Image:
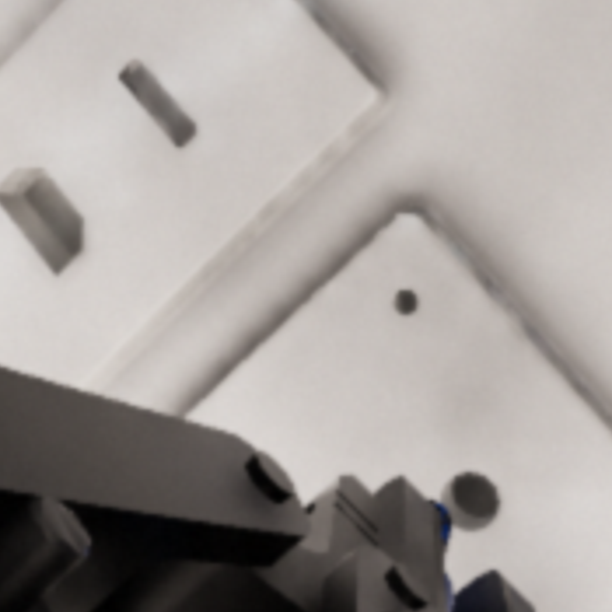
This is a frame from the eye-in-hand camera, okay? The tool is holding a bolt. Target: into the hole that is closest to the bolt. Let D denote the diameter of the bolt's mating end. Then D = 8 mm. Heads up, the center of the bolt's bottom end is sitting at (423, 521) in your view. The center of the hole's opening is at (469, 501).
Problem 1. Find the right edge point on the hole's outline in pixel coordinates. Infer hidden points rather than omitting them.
(498, 502)
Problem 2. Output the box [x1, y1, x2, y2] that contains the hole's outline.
[440, 473, 498, 530]
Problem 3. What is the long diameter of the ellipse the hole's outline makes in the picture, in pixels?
59
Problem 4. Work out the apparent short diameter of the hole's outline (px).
56
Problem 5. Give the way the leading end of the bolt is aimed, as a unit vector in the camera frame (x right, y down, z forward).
[0.08, -0.26, 0.96]
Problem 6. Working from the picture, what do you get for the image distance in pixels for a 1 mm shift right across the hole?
6.5
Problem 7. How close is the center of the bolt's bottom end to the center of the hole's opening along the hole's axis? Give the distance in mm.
14.4 mm
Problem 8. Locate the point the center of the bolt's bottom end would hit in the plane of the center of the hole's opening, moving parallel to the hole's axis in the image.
(442, 502)
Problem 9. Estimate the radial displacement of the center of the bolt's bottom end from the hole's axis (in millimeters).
4.1
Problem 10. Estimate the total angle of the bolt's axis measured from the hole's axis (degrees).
15
